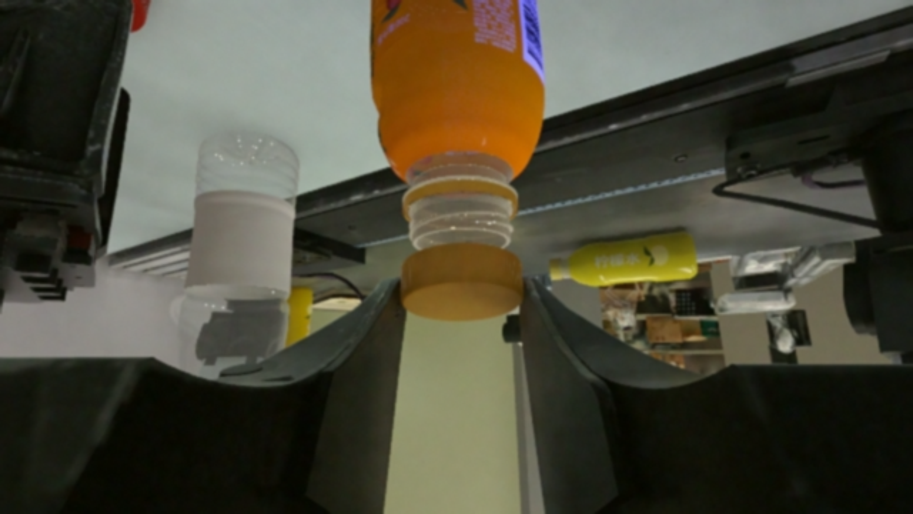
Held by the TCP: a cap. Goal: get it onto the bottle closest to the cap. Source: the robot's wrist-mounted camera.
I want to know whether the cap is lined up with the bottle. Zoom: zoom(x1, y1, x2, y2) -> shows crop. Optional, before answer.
zoom(340, 160, 560, 380)
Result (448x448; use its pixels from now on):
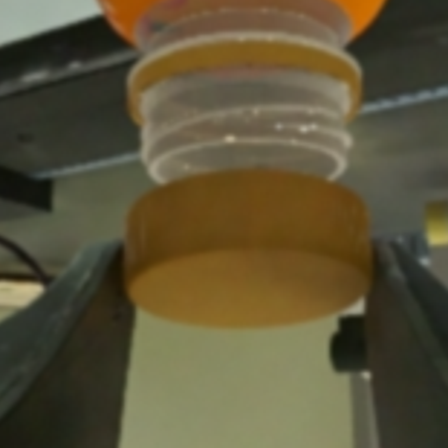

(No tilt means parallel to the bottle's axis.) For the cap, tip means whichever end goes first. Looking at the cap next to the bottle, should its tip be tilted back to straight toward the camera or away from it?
Its tip should be tilted back toward the camera.

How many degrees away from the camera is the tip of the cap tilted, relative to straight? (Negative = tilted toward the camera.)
11°

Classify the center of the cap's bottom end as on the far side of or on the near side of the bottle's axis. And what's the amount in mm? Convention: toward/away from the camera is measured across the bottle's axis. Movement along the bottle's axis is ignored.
2.2 mm to the near side
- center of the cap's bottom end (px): (246, 224)
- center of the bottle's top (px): (246, 171)
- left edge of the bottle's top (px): (146, 173)
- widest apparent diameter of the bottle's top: 199 px
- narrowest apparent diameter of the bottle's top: 55 px
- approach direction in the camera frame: [-0.02, -0.97, 0.25]
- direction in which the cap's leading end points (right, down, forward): [-0.02, -0.90, 0.43]
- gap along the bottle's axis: 9.6 mm
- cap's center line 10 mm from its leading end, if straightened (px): (248, 286)
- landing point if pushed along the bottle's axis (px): (245, 167)
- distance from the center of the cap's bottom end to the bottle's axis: 2.2 mm
